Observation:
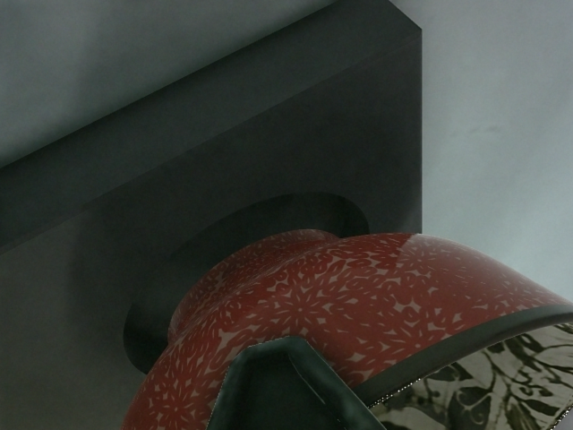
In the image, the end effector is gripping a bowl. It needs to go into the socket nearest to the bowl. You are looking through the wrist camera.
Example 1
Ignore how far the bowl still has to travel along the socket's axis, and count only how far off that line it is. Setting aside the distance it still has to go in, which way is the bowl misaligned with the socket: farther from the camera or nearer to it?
Nearer
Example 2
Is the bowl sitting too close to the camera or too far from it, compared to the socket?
Too close
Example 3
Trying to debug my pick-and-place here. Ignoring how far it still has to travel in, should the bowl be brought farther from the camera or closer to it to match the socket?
Farther
